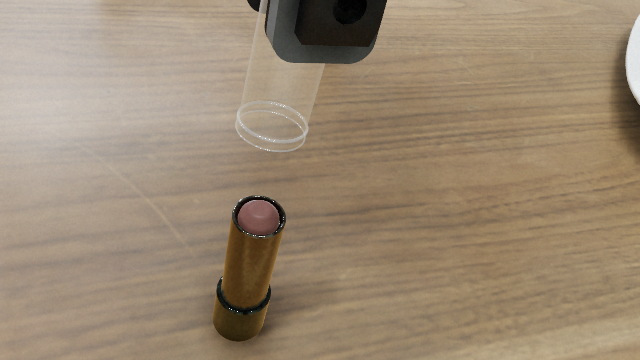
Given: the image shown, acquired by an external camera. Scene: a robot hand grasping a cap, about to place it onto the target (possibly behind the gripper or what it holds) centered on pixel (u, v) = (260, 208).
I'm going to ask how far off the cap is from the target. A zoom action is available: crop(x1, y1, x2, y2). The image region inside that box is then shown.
crop(180, 30, 380, 230)
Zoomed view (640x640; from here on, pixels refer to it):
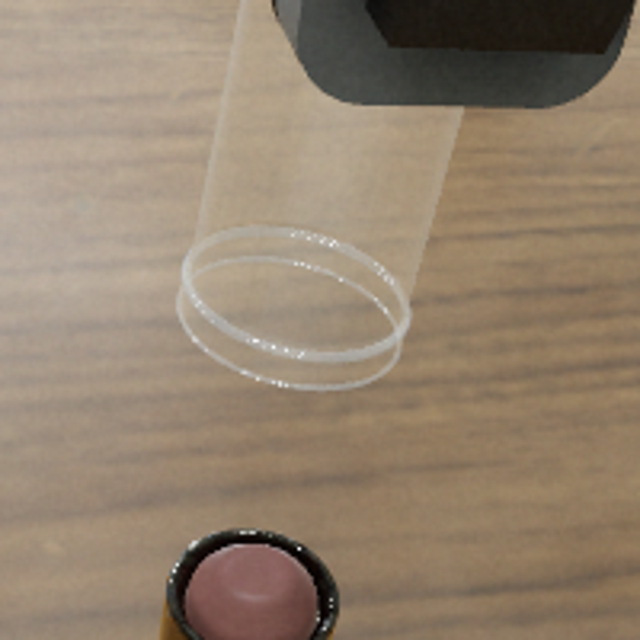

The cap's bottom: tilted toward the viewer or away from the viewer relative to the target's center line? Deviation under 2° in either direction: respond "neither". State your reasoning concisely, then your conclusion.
If it were straight, the cap would be seen about 48° from end-on
It's seen about 57° from end-on
Its rear end leans 57 - 48 = 9° away from the viewer, so its bottom points toward the viewer
=> toward

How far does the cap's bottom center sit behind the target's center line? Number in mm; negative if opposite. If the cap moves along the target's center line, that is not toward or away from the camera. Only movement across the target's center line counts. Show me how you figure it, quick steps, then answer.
Bottom at (290, 322), target at (259, 570)
Gap along the axis ≈ 21.2 mm
Pushed straight on, it lands at (255, 499)
Its miss has a component of 69.4 px away from the viewer
Scale that way ≈ 8.74 px/mm
Offset = 69.4 / 8.74 = 7.9 mm
=> 7.9

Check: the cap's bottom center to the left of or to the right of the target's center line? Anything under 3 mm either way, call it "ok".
ok
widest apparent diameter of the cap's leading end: 230 px
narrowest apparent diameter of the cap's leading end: 123 px
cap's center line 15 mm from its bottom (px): (330, 156)
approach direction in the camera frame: [-0.21, 0.67, 0.72]
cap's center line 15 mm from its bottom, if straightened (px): (319, 172)
